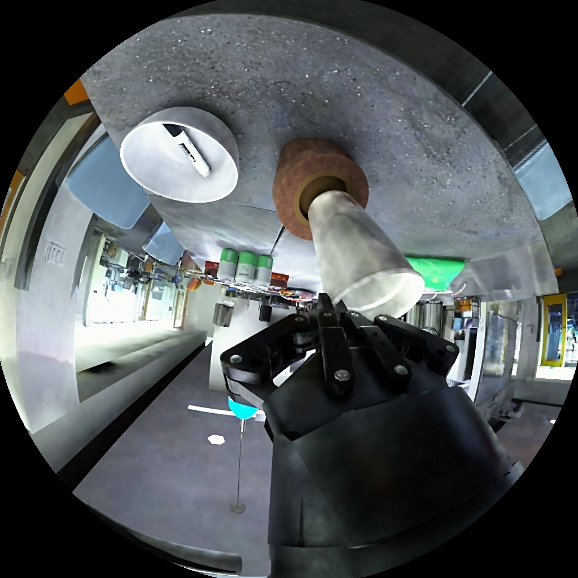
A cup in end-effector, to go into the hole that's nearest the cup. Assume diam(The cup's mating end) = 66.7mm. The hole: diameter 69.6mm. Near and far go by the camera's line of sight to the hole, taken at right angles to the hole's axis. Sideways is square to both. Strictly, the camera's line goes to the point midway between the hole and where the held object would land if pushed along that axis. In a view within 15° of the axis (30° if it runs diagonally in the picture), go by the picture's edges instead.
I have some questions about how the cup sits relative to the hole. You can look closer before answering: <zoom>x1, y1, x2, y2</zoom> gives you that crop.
<zoom>260, 130, 480, 350</zoom>
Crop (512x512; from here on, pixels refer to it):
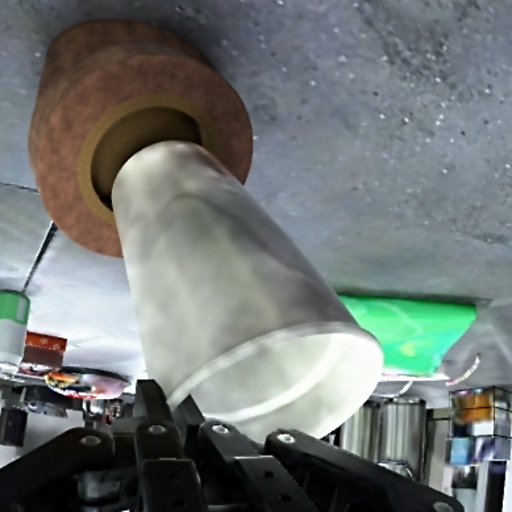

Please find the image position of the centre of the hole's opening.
(152, 165)

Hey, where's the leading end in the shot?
(168, 190)

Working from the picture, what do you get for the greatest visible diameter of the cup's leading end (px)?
113 px

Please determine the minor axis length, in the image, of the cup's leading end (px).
93 px

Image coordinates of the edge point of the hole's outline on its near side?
(114, 122)

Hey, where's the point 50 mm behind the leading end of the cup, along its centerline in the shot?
(196, 244)

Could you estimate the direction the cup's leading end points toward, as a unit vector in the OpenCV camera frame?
[-0.13, -0.79, 0.61]

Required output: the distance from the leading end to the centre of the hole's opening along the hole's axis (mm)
3.4 mm

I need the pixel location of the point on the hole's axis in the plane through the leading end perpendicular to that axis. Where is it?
(155, 168)

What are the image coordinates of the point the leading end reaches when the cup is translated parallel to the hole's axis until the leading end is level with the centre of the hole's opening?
(165, 187)

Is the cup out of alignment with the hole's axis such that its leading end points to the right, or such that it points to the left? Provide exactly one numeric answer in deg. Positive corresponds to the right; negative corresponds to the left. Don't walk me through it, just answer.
+6

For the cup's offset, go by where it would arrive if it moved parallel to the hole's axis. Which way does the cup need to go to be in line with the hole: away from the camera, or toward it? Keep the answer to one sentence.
It needs to go toward the camera.

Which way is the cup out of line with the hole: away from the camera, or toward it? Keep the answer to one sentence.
It is out of line away from the camera.
